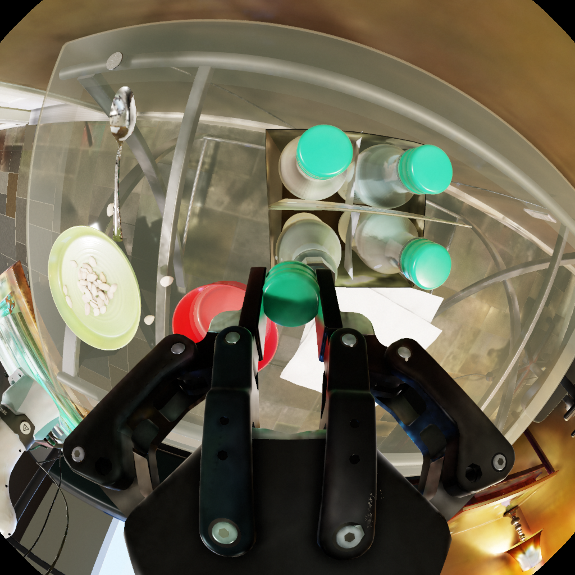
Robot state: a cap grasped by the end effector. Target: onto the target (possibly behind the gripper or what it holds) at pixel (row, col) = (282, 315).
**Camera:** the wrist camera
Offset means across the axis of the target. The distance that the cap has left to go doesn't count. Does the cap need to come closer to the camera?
No.
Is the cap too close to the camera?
Yes.
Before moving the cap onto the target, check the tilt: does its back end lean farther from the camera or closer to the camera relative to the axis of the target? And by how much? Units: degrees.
3 deg farther
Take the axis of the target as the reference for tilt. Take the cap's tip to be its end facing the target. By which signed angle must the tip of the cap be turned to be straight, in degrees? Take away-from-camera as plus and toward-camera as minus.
+3°
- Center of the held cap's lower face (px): (291, 286)
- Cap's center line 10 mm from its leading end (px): (291, 295)
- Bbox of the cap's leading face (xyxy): [264, 260, 319, 310]
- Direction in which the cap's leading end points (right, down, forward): [0.03, -0.40, 0.91]
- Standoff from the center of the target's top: 0.70 cm
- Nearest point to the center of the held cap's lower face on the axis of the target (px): (317, 287)
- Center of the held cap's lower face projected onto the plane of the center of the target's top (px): (291, 281)
